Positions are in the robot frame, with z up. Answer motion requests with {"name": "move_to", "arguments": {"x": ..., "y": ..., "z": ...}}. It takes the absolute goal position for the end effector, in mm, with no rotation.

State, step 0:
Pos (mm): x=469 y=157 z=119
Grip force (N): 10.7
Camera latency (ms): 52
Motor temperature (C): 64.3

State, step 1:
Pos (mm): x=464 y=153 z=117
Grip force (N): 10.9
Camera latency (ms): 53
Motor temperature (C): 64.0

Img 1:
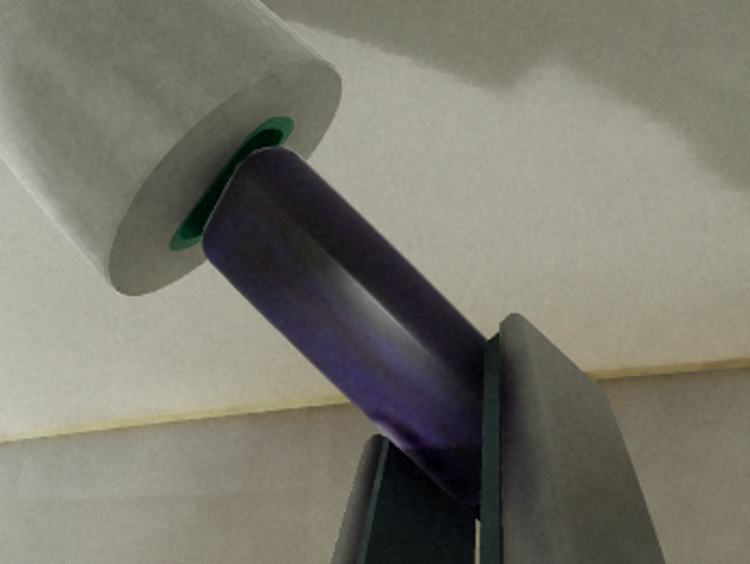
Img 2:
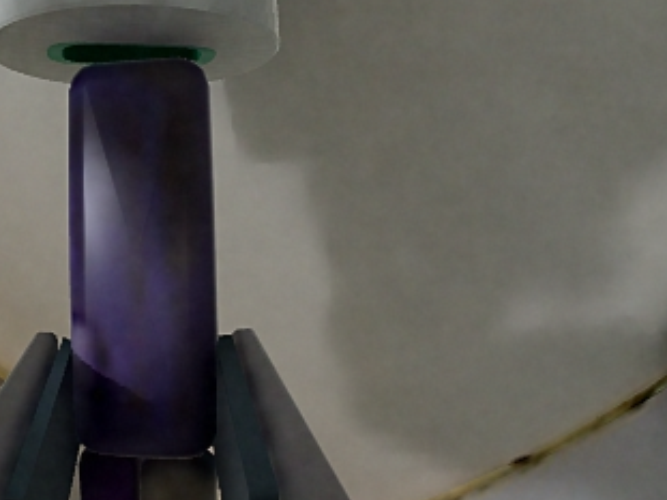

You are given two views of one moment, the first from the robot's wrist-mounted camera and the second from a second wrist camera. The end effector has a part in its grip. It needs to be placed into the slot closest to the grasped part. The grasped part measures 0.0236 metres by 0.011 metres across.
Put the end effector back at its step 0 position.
{"name": "move_to", "arguments": {"x": 469, "y": 157, "z": 119}}
